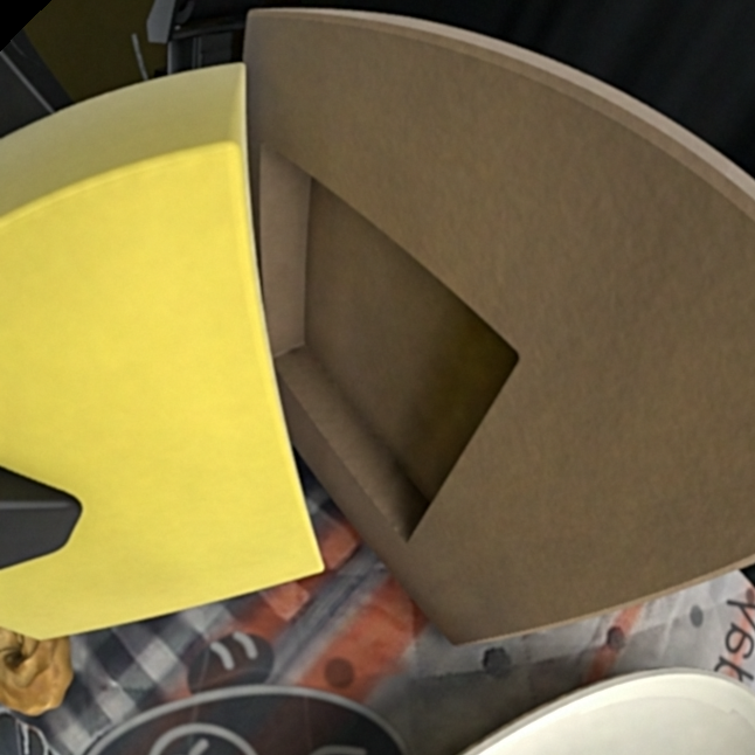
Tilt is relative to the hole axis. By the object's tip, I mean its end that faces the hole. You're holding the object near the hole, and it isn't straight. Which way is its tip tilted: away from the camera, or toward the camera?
toward

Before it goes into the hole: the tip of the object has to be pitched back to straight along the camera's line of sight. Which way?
Away from the lens

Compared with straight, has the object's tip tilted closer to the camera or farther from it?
Closer to the camera.

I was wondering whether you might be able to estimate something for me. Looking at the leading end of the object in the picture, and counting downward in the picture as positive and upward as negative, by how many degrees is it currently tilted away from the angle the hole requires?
+12°

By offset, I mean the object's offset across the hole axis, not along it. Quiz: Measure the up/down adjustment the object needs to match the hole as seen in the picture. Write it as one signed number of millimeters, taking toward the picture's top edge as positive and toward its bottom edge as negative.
-13.2 mm

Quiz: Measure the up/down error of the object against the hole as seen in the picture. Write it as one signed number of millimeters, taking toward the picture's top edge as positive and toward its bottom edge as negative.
+13.2 mm

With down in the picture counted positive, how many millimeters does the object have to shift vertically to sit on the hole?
13.2 mm

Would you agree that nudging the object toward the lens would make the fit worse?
Yes

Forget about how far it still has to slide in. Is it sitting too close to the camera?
Yes

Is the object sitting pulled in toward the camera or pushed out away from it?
Pulled in toward the camera, 11.6 mm.
